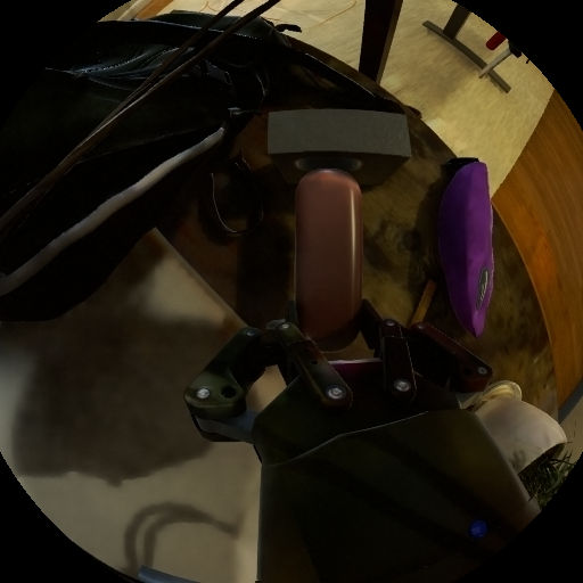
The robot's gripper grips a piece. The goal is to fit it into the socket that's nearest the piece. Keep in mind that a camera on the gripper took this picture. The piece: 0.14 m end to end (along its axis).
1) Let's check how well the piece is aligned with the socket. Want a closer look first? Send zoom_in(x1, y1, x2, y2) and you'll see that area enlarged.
zoom_in(140, 60, 500, 420)
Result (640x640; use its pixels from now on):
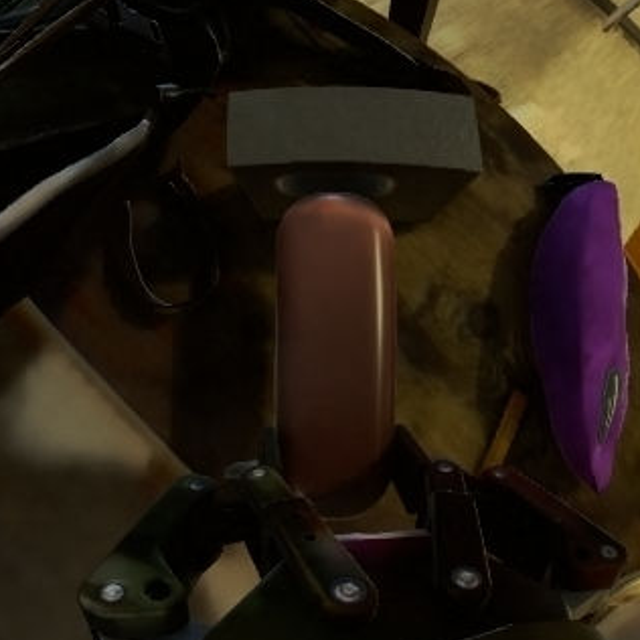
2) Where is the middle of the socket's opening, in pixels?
(334, 185)
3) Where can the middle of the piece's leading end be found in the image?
(334, 198)
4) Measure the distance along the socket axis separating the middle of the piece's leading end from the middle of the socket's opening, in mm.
11.0 mm
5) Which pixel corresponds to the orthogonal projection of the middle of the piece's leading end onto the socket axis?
(335, 206)
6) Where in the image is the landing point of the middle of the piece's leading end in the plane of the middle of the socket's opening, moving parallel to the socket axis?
(333, 175)
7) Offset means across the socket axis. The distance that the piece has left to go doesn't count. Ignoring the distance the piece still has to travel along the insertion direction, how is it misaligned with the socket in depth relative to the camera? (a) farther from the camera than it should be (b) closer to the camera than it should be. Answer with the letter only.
b
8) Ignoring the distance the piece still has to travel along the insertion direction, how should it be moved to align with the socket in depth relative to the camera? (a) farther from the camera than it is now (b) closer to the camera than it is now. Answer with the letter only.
a
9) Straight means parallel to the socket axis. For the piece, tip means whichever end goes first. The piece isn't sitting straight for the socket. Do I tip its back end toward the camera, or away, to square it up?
Away
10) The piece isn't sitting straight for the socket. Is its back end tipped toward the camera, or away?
Toward
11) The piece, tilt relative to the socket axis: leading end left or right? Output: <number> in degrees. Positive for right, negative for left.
0
